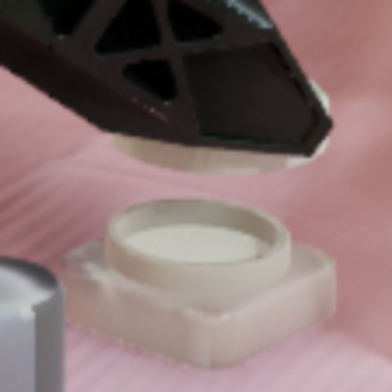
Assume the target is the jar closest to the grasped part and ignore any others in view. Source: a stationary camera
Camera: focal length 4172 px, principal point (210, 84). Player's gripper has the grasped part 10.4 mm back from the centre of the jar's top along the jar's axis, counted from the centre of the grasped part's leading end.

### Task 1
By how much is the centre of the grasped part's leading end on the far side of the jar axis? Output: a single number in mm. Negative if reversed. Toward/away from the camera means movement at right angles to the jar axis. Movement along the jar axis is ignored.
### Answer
8.5
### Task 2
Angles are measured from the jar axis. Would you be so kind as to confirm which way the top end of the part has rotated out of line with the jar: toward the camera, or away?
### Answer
Away
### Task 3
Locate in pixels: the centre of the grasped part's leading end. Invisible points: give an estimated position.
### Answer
(217, 138)
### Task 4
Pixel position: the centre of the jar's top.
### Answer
(198, 230)
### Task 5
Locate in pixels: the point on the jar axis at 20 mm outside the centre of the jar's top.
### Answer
(203, 93)
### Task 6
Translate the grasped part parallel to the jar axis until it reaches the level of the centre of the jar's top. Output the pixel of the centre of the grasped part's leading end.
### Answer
(215, 208)
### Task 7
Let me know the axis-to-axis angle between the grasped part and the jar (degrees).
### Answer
2°
